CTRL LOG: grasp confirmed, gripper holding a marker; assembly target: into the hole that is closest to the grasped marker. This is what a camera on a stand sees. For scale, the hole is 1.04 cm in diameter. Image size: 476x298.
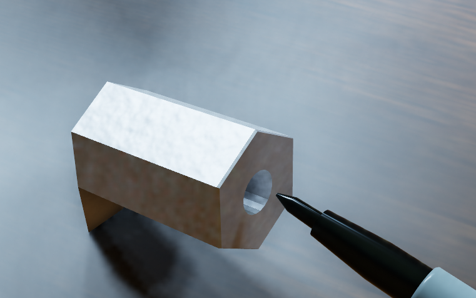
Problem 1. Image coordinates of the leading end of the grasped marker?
(276, 194)
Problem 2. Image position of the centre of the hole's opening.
(258, 192)
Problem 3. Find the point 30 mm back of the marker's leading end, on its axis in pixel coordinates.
(398, 274)
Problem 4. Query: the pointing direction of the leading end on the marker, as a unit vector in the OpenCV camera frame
[-0.72, -0.53, 0.45]
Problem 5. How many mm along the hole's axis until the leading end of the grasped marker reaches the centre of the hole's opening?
6.5 mm
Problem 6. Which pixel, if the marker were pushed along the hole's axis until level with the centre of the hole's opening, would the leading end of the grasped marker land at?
(251, 185)
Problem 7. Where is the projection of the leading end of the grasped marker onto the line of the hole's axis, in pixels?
(282, 201)
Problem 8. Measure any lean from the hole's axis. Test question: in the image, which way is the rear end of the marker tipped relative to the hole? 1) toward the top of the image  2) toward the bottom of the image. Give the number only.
2
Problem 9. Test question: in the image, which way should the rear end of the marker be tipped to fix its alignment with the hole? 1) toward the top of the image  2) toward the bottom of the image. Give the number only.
1
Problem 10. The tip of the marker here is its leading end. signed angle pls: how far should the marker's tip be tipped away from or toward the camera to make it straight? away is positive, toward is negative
+12.0°
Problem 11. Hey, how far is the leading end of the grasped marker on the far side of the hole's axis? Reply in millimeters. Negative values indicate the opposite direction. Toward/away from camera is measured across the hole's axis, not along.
-3.5
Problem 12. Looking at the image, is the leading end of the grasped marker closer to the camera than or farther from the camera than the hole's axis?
Closer
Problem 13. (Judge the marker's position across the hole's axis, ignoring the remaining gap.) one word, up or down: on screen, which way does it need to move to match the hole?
down
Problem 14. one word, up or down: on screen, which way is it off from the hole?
up
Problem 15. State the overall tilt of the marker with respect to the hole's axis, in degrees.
17.4 deg
